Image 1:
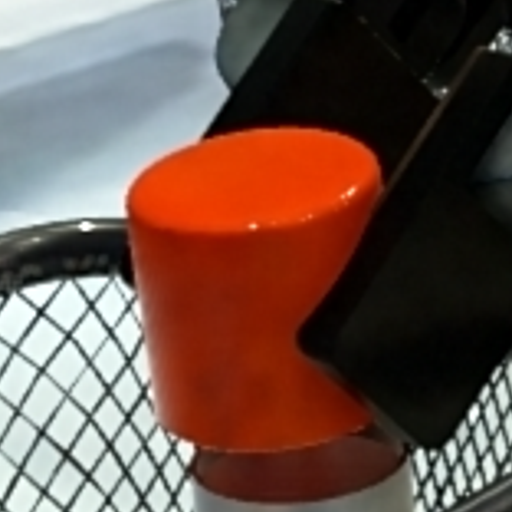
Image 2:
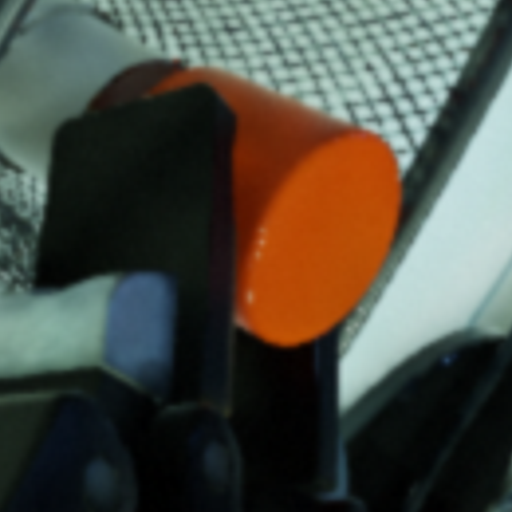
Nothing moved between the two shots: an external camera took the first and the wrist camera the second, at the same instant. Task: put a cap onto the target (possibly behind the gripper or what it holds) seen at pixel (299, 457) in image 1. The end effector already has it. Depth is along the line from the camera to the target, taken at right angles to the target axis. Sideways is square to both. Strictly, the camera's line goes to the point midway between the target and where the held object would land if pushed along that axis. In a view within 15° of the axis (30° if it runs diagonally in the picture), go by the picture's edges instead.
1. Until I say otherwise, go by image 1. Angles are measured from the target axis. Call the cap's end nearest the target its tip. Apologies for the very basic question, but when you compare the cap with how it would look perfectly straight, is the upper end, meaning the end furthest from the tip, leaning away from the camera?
No
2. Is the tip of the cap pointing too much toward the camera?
No
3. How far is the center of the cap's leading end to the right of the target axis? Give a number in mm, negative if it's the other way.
-1.4
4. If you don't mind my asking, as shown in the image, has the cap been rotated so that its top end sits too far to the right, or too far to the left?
Its top end sits 3° too far to the left.
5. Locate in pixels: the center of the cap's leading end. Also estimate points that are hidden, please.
[280, 394]
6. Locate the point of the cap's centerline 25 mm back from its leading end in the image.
[250, 178]
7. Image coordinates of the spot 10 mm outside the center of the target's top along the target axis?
[292, 370]
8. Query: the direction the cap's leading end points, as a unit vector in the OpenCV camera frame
[0.17, 0.87, 0.46]
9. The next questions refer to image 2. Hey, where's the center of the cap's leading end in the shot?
[183, 166]
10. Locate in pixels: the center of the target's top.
[140, 143]
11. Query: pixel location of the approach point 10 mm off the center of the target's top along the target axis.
[189, 174]
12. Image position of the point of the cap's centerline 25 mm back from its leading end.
[330, 241]
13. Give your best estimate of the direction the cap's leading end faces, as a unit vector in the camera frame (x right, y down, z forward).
[-0.61, -0.26, 0.75]
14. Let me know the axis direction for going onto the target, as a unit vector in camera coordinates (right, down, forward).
[-0.58, -0.32, 0.75]
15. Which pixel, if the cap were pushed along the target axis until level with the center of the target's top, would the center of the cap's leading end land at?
[149, 145]
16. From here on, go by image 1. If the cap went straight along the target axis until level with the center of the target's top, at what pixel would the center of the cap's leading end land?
[286, 455]
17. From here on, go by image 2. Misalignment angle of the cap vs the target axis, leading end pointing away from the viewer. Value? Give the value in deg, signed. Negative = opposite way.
0
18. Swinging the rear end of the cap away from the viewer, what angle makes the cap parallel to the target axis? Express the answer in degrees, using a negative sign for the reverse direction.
0
